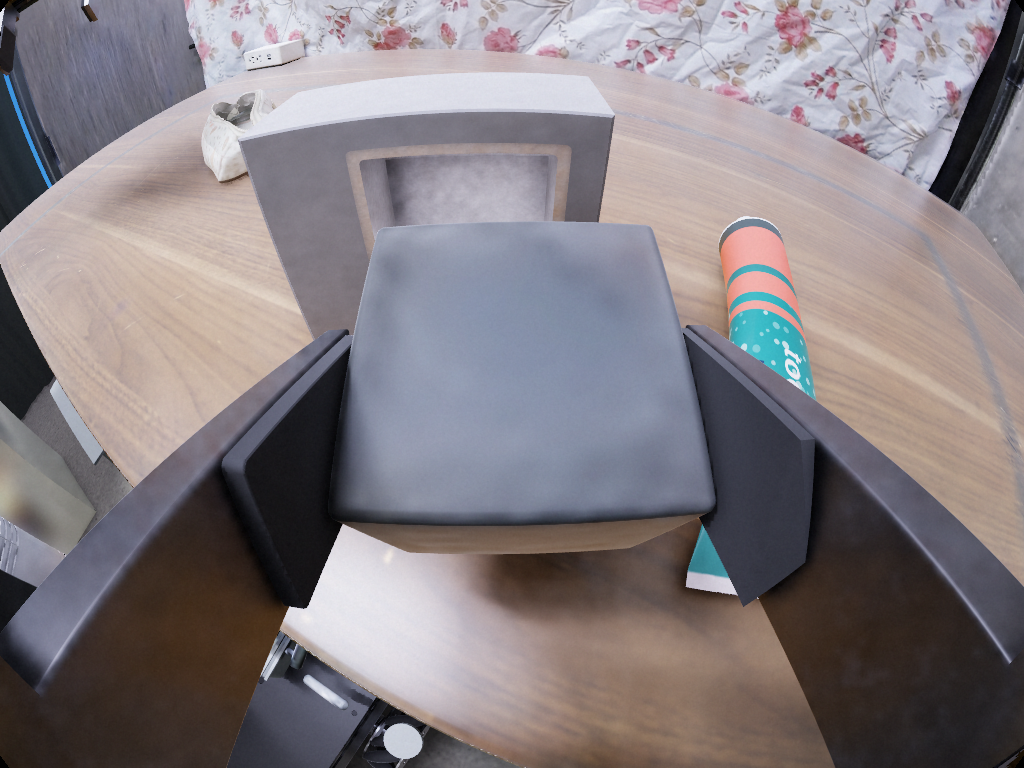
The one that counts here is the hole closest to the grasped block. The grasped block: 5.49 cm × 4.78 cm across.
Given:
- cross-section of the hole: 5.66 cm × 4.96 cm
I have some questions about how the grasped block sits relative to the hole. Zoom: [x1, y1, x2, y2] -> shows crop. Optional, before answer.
[210, 30, 810, 630]
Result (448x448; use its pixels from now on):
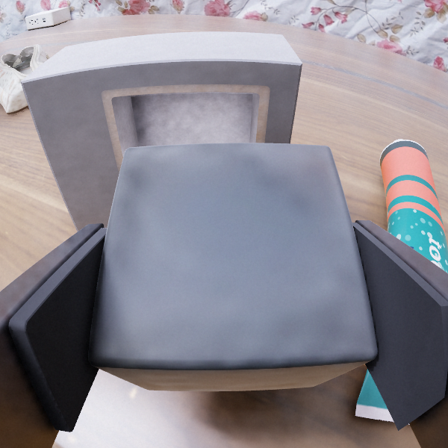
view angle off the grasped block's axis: 51 deg
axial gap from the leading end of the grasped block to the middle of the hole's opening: 38.7 mm
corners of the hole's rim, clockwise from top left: (110, 97), (259, 93), (251, 192), (131, 192)
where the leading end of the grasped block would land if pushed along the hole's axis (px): (227, 135)

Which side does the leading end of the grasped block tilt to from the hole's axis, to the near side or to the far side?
near side

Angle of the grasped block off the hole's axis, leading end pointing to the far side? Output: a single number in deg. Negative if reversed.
-10
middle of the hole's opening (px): (186, 146)

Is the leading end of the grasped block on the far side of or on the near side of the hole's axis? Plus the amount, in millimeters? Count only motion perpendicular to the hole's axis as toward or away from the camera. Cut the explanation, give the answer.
near side, 6.8 mm

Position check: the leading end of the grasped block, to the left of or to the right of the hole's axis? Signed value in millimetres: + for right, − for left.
16.0
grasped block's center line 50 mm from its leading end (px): (231, 359)

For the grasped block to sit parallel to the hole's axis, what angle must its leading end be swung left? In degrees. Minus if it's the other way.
-2
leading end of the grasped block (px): (227, 197)
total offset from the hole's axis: 17.4 mm
